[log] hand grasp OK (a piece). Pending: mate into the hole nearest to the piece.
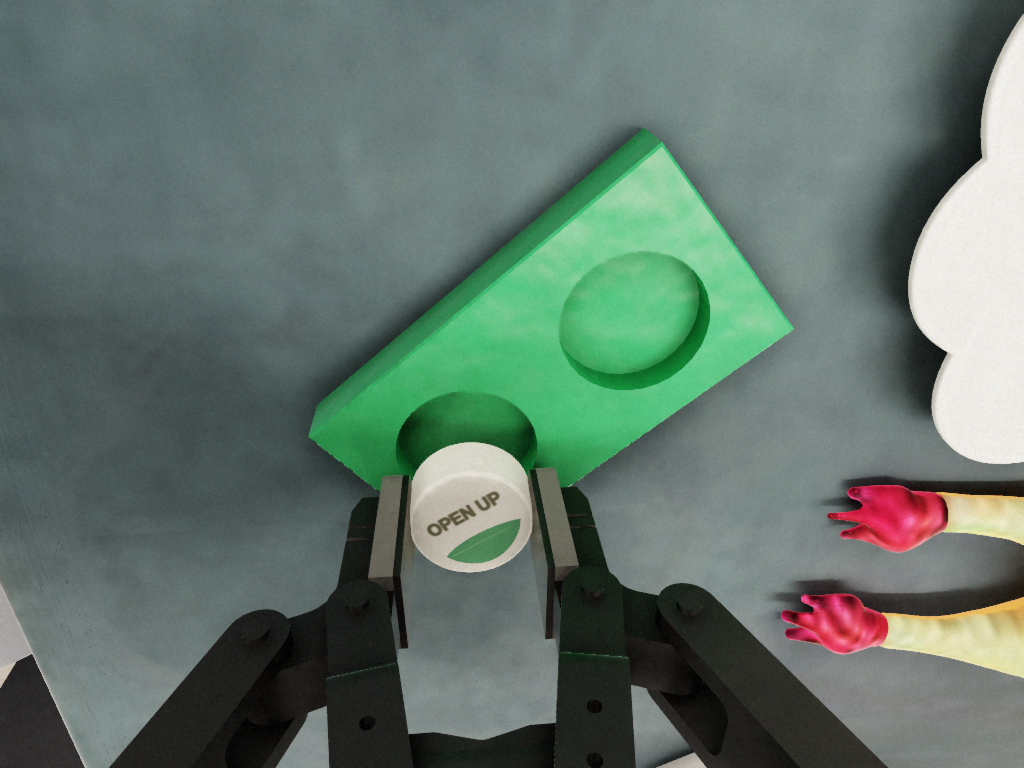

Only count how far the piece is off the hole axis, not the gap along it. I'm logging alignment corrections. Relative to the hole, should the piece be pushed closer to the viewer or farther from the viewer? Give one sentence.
It should be pushed closer to the viewer.
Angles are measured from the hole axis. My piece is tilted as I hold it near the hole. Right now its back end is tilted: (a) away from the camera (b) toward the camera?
b
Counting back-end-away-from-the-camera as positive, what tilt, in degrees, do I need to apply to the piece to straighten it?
4 degrees
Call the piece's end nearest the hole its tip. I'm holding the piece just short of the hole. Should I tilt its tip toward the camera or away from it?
Toward the camera.
